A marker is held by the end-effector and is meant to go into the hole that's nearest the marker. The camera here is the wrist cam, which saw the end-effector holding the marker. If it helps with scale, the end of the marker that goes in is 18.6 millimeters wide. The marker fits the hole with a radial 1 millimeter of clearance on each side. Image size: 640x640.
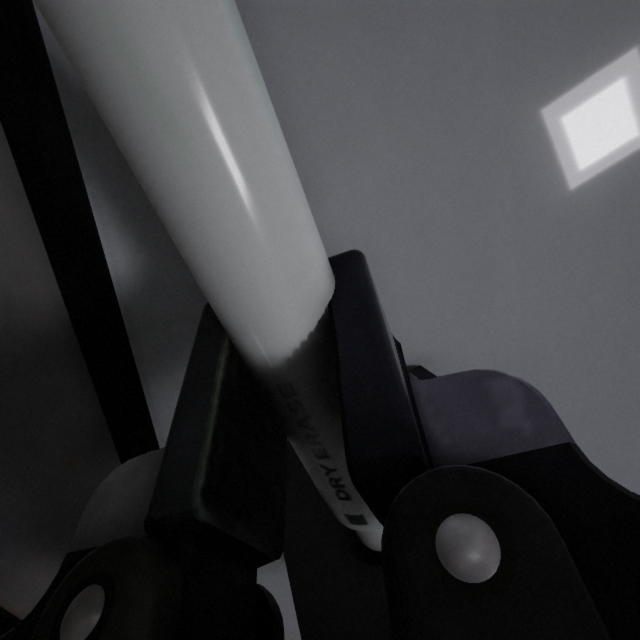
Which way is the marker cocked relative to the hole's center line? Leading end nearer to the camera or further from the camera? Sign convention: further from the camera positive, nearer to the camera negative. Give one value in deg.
8.2
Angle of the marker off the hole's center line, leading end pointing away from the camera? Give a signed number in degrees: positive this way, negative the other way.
8.2
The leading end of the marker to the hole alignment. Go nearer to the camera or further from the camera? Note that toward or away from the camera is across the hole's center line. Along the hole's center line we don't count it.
further
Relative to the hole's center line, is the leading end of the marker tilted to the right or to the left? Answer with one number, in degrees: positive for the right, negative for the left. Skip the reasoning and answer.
-1.3
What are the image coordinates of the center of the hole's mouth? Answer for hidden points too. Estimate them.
(382, 521)
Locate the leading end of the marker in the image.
(383, 523)
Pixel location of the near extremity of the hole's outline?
(402, 559)
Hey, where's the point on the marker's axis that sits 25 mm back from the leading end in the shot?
(352, 459)
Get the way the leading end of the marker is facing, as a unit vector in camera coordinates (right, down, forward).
[0.34, 0.81, 0.47]
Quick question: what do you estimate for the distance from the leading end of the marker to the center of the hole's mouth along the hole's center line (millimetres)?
1.3
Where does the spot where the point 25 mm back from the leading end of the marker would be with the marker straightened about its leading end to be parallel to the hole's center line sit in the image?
(344, 449)
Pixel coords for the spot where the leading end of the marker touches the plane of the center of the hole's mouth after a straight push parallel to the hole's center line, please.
(384, 527)
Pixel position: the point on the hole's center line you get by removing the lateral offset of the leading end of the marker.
(381, 518)
